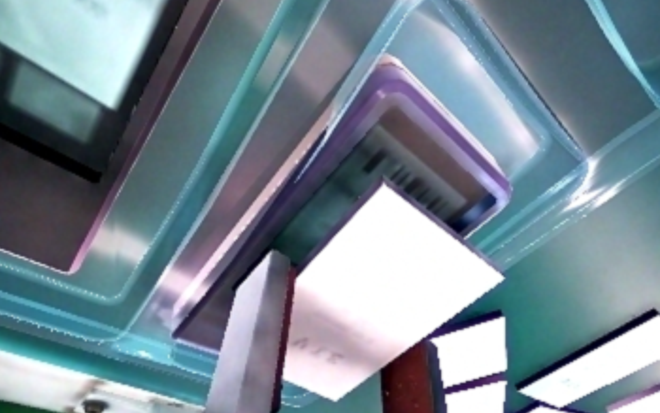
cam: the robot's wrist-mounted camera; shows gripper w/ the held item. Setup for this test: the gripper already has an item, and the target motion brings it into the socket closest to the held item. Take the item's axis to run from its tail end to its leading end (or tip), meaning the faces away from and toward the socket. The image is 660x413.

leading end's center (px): (352, 308)
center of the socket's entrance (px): (356, 247)
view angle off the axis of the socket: 43°
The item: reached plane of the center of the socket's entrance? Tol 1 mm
no
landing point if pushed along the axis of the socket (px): (343, 265)
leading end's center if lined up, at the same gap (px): (367, 290)
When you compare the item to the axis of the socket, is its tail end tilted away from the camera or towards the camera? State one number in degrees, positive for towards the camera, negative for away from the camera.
6
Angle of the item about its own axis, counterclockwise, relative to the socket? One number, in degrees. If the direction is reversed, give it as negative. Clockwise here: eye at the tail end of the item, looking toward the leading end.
2
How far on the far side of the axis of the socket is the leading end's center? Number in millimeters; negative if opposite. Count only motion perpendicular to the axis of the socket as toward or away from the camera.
5.5
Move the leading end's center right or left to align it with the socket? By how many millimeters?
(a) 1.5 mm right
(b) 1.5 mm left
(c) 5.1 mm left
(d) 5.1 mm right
d
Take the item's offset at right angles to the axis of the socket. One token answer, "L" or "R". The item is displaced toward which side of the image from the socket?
L
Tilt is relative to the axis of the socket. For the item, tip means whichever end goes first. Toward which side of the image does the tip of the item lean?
Right
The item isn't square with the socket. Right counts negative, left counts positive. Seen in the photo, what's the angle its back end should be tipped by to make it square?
-4°
